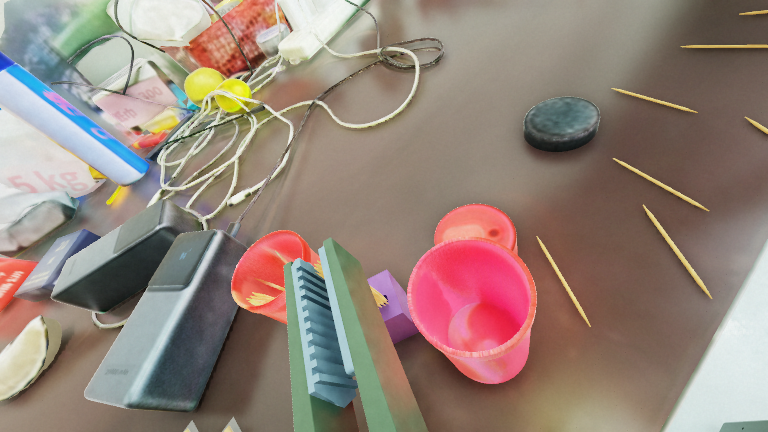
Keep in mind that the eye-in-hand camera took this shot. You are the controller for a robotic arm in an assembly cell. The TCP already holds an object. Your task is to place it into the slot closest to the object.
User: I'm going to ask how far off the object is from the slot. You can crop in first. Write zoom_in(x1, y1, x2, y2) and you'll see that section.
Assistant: zoom_in(340, 230, 440, 330)
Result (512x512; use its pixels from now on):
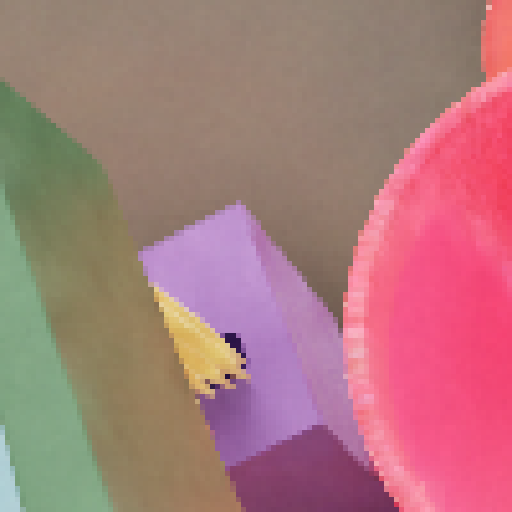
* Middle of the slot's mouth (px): [198, 372]
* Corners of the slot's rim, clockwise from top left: [146, 372], [236, 328], [251, 371], [159, 416]
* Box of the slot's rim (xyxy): [146, 328, 251, 416]
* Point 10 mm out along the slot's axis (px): [163, 340]
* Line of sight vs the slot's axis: 29 deg
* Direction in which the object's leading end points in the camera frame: [0.41, 0.52, 0.75]
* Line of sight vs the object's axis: 29 deg
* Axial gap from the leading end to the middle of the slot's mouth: 3 mm
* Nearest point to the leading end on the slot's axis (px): [186, 361]
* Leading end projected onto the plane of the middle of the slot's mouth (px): [225, 399]
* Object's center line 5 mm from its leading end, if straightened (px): [197, 373]
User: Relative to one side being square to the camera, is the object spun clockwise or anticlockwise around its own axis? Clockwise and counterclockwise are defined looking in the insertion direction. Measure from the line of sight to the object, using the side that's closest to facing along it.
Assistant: Clockwise
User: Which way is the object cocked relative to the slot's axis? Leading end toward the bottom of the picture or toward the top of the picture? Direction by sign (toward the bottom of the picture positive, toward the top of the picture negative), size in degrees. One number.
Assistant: -2
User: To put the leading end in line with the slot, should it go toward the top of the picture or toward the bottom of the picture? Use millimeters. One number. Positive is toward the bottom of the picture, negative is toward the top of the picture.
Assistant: -3
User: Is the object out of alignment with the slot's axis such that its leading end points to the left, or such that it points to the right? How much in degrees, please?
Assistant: 3 deg right
